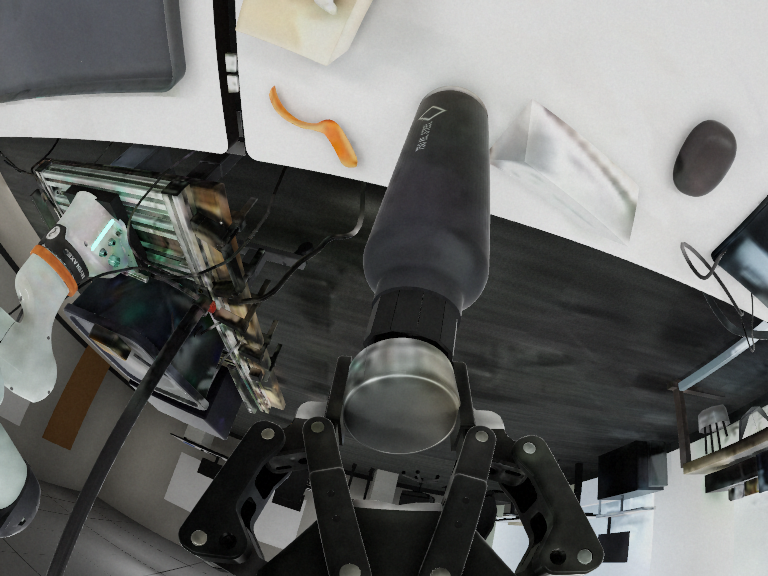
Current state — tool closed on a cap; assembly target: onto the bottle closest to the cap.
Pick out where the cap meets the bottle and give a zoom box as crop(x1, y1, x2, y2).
crop(350, 270, 530, 450)
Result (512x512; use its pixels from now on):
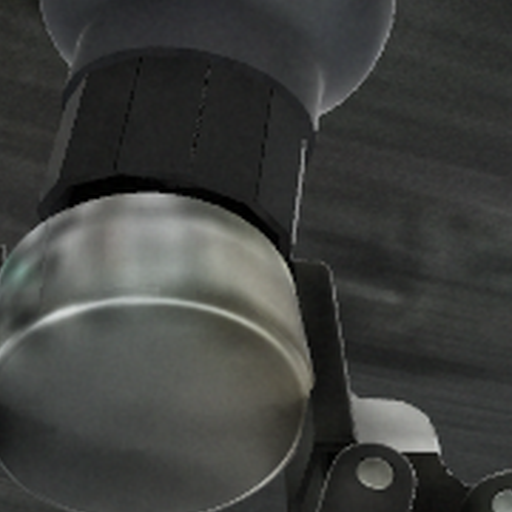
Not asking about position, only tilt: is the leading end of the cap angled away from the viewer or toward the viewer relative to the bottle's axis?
Away
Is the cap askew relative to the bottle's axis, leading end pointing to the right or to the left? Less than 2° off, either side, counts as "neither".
Left
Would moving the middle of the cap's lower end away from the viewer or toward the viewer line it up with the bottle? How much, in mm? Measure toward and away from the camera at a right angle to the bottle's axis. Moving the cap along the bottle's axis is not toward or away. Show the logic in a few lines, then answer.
Leading end at x=143, y=320, bottle at x=163, y=240
Gap along the axis ≈ 14.0 mm
Pushed straight on, it lands at x=160, y=246
Its miss has a component of 6.0 px away from the viewer
Scale that way ≈ 2.74 px/mm
Offset = 6.0 / 2.74 = 2.2 mm
Answer: 2.2 mm toward
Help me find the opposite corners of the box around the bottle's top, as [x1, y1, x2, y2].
[36, 168, 292, 298]
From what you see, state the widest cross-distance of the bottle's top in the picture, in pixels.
260
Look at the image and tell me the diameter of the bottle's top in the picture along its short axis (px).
121
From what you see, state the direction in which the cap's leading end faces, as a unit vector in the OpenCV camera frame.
[0.02, -0.41, 0.91]
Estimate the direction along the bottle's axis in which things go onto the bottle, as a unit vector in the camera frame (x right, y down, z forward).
[0.22, -0.77, 0.60]
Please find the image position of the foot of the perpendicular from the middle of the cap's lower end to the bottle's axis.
x=147, y=315
